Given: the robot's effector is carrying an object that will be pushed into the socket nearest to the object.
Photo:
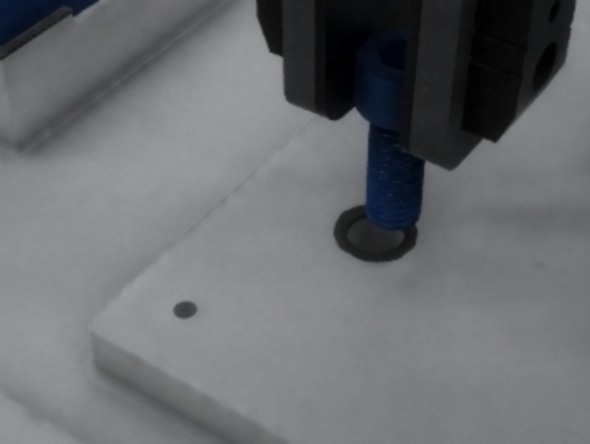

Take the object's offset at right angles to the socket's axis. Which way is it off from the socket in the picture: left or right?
Right
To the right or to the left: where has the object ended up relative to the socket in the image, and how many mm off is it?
To the right, 2 mm
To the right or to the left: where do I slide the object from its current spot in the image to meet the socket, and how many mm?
To the left, 2 mm
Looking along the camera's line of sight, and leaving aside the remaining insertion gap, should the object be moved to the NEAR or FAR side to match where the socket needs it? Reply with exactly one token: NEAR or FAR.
FAR
